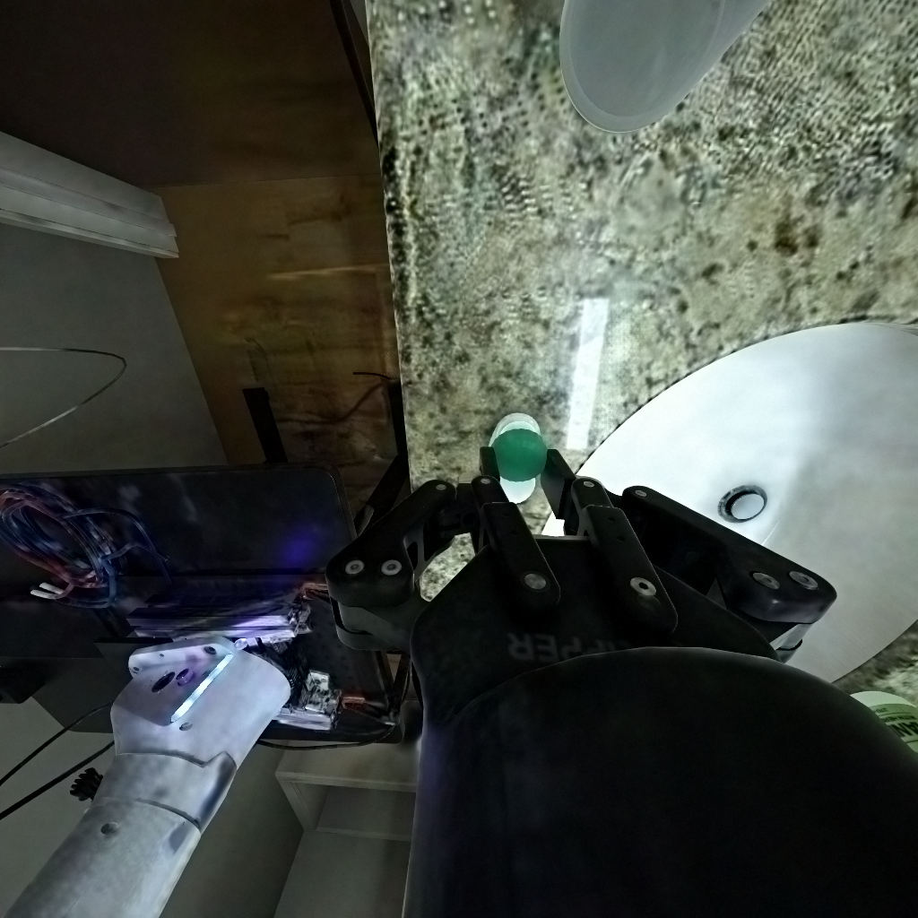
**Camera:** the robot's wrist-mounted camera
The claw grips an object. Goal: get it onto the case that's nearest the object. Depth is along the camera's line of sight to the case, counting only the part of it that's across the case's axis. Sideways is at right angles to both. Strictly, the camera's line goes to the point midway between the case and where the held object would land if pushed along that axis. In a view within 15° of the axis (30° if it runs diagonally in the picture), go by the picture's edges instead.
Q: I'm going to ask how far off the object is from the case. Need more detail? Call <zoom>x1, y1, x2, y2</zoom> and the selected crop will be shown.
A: <zoom>470, 380, 580, 490</zoom>
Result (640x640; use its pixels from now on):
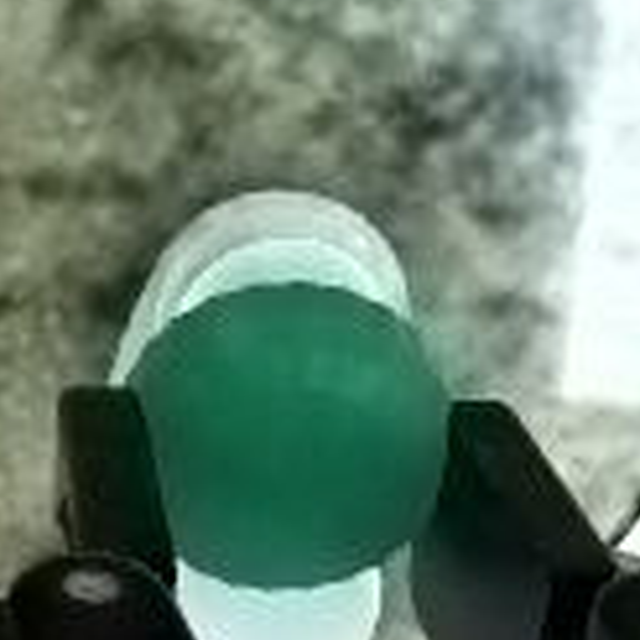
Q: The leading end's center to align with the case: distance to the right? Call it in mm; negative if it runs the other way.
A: 2
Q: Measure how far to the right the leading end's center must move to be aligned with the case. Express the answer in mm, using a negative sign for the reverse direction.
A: 2
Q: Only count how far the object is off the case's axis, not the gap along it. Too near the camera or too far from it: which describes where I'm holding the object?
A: Too near the camera.
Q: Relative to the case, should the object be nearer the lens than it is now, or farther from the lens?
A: Farther
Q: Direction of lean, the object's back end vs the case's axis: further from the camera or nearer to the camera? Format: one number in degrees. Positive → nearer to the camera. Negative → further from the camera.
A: -13
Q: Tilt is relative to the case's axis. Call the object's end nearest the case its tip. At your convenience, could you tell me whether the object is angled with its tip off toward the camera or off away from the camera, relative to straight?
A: Toward
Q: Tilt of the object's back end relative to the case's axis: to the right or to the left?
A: left
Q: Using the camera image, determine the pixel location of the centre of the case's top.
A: (282, 344)
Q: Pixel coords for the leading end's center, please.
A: (280, 419)
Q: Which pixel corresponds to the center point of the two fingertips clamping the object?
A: (273, 478)
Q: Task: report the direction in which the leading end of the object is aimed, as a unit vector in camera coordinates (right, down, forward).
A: [0.08, -0.60, 0.79]
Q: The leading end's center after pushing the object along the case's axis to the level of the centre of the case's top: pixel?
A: (255, 336)
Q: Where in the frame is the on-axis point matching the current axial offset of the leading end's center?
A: (310, 427)
